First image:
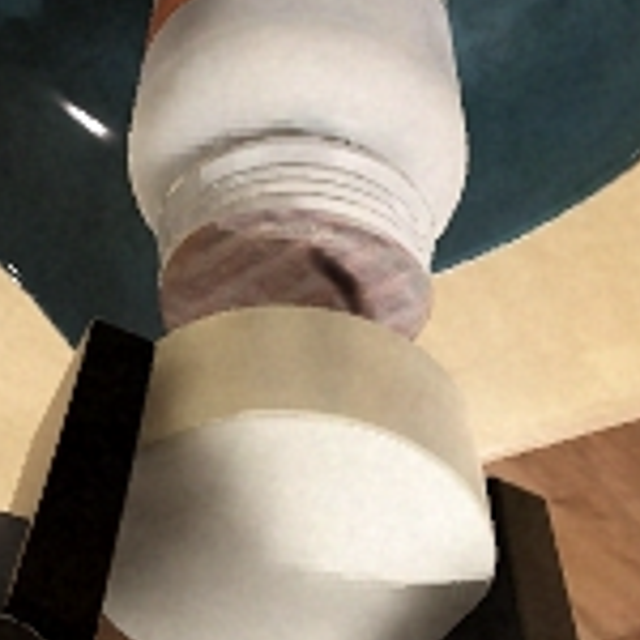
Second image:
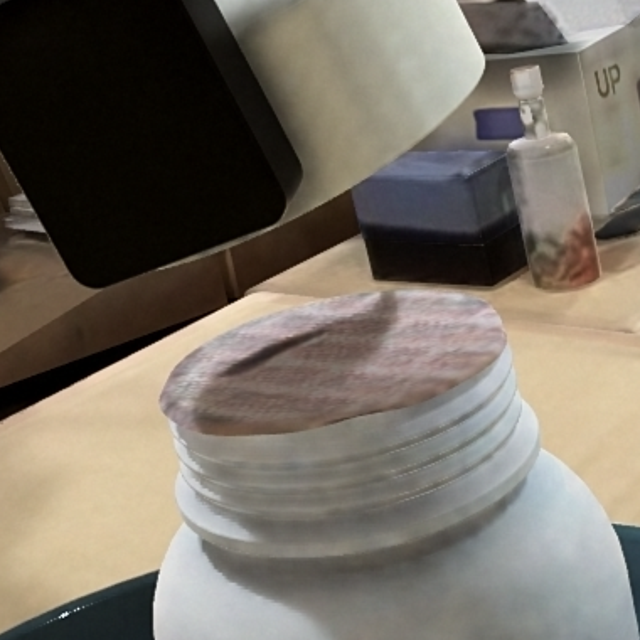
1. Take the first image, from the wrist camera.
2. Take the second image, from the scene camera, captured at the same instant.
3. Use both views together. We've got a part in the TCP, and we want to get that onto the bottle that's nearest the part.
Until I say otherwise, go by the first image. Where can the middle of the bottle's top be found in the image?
(290, 310)

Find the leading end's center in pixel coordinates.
(286, 452)

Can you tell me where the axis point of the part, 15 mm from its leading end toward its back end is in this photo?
(283, 555)

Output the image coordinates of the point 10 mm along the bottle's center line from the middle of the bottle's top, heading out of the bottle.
(289, 372)

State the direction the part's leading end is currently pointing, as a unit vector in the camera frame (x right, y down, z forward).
[0.05, -0.56, 0.83]

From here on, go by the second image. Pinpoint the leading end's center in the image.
(285, 155)

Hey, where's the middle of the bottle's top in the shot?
(333, 352)

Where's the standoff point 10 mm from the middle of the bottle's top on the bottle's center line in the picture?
(313, 262)

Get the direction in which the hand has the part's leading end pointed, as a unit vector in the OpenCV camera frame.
[0.47, 0.86, 0.20]

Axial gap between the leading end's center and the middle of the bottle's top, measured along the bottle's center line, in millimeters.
21.6 mm

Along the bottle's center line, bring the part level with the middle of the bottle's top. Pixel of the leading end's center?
(329, 354)

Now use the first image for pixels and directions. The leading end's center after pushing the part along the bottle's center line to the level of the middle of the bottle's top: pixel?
(289, 308)

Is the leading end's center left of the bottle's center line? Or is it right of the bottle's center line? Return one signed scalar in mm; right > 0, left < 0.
-0.1

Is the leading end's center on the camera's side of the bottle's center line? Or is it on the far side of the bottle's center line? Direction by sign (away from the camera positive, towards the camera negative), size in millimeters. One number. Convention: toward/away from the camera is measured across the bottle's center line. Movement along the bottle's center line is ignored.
-0.4

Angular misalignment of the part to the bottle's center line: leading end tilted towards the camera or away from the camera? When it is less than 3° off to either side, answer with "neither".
Away

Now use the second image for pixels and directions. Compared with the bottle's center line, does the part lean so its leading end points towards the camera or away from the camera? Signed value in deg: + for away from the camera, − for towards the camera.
2

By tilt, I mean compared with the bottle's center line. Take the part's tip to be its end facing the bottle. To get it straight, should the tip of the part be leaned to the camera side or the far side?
Lean it 2° to the camera side.

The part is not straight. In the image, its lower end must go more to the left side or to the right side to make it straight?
left

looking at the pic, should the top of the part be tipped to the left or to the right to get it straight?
right
